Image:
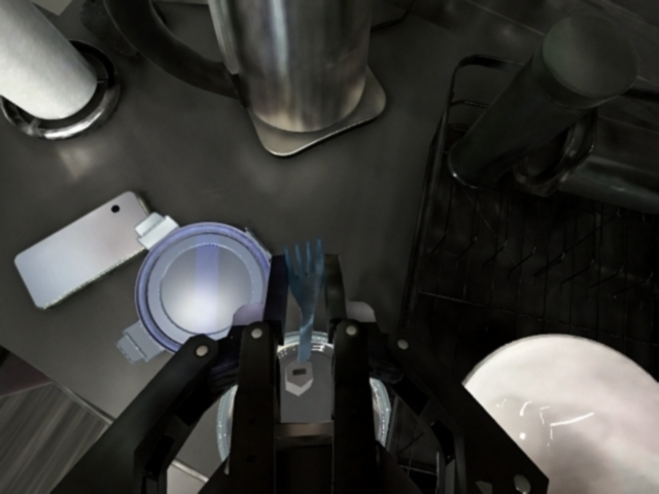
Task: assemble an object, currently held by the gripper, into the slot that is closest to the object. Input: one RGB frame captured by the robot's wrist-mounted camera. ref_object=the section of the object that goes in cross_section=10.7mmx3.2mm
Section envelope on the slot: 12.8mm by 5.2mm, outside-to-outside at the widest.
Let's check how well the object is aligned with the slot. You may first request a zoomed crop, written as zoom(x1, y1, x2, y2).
zoom(240, 330, 350, 440)
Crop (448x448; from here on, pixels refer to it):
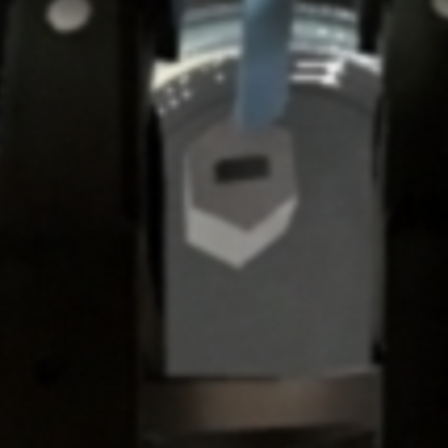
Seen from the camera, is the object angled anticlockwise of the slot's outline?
Yes
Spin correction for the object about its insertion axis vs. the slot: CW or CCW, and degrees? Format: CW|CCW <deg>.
CW 15
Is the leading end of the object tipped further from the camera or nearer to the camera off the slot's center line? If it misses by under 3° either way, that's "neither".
neither
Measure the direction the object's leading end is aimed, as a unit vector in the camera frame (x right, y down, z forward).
[-0.07, 0.60, 0.79]
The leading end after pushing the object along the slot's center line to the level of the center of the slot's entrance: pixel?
(252, 154)
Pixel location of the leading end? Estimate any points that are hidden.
(260, 121)
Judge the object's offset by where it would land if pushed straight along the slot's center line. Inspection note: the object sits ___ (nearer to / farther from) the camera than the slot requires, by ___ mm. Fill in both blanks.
Farther from, 3.6 mm
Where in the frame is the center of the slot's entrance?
(242, 168)
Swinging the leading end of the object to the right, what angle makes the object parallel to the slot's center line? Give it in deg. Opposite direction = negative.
-4
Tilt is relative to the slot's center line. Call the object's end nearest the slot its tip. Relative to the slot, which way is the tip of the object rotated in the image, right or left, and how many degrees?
Right, 4 degrees
